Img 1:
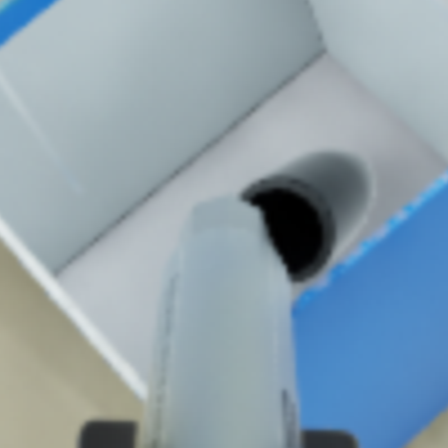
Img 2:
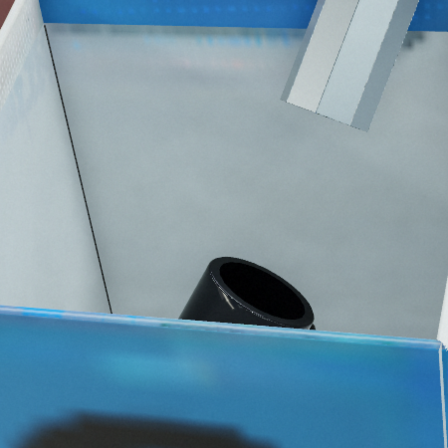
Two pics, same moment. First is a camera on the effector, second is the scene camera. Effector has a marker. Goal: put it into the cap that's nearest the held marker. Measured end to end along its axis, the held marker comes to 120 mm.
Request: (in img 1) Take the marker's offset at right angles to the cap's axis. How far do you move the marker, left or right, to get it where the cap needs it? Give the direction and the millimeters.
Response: 1.1 mm left
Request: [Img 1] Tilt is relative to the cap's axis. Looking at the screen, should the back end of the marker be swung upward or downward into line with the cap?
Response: upward
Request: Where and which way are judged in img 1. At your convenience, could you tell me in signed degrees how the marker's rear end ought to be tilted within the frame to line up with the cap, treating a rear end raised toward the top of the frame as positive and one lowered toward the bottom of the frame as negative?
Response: +5.0°
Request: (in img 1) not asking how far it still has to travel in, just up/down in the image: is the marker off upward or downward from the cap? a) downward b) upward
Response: b
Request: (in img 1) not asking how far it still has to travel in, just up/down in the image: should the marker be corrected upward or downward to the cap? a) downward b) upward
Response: a
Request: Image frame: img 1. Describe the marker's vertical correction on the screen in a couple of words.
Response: Move it down
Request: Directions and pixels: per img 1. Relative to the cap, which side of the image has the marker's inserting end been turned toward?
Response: Left
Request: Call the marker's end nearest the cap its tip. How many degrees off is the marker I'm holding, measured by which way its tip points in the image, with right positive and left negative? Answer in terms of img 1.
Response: -18.2°
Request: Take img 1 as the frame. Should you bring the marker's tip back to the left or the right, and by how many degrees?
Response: The right, 18.2°
